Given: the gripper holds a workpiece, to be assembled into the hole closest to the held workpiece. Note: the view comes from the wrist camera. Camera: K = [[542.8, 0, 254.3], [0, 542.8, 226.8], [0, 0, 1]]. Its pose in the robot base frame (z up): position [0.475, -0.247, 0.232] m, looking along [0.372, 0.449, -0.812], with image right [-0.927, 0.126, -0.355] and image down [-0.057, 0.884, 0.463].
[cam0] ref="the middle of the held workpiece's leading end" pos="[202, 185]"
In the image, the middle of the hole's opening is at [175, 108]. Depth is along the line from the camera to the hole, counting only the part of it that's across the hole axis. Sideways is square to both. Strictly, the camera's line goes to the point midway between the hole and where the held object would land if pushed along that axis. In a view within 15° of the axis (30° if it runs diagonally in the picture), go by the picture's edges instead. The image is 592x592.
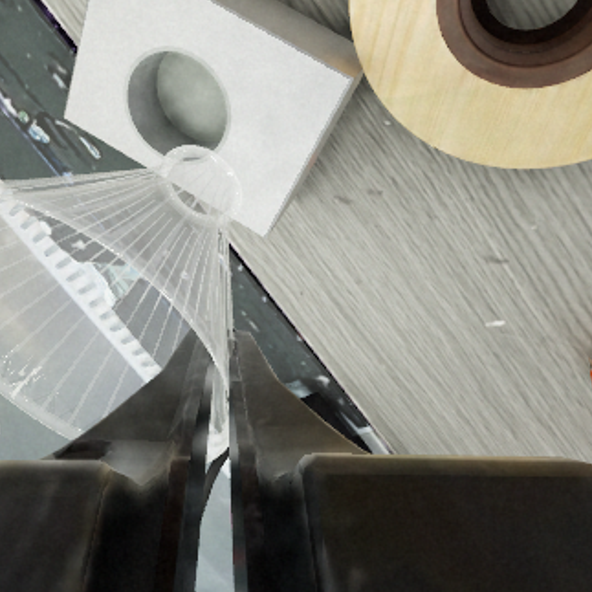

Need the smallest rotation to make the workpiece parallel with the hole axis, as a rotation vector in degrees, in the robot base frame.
[8, -2, 0]

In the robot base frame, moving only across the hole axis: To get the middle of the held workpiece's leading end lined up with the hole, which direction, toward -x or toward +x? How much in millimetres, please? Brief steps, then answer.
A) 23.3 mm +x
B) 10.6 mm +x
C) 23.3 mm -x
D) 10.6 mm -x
Move toward the bottom of the picture ≈ -29.2 mm, along [-0.52, 0.85, 0.00]
Move away from the viewer ≈ 9.6 mm, along [0.85, 0.52, 0.00]
x: -29.2 × -0.52 + 9.6 × 0.85 = 23.3 mm
=> A

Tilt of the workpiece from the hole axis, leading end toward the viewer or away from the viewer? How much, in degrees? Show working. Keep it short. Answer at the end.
Leading end at [202, 185]
50 mm back along its center line: [127, 273]
If it were straight, that would be at [127, 255]
The difference has a component of 13.0 px away from the viewer
At about 2.42 px/mm, that's 13.0 / 2.42 = 5.4 mm
Its rear end leans asin(5.4 / 50) = 6° that way, so its leading end points toward the viewer
=> toward, 6 deg

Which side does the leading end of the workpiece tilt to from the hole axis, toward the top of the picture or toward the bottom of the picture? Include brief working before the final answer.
Leading end at [202, 185]
50 mm back along its center line: [127, 273]
If it were straight, that would be at [127, 255]
The difference has a component of 16.4 px toward the bottom of the picture
At about 3.43 px/mm, that's 16.4 / 3.43 = 4.8 mm
Its rear end leans asin(4.8 / 50) = 6° that way, so its leading end points toward the top of the picture
=> up

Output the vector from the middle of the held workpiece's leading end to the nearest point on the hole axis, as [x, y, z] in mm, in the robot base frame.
[23.3, -20.0, 0.0]

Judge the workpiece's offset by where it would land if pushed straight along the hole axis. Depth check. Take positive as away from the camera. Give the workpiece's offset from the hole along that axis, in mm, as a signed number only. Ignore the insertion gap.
-9.6

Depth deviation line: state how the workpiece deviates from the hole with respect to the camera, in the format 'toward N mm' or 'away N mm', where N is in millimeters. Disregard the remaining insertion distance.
toward 9.6 mm

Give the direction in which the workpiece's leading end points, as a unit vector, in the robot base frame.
[-0.04, -0.14, -0.99]

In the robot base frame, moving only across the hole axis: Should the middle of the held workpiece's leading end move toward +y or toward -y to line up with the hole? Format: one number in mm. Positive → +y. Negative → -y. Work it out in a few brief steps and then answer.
Move toward the bottom of the picture ≈ -29.2 mm, along [-0.52, 0.85, 0.00]
Move away from the viewer ≈ 9.6 mm, along [0.85, 0.52, 0.00]
y: -29.2 × 0.85 + 9.6 × 0.52 = -19.8 mm
=> -19.8

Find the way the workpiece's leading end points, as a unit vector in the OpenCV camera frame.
[0.37, -0.58, 0.73]

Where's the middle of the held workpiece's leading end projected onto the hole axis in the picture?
[135, 132]

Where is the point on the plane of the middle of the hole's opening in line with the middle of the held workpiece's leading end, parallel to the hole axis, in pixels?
[235, 155]
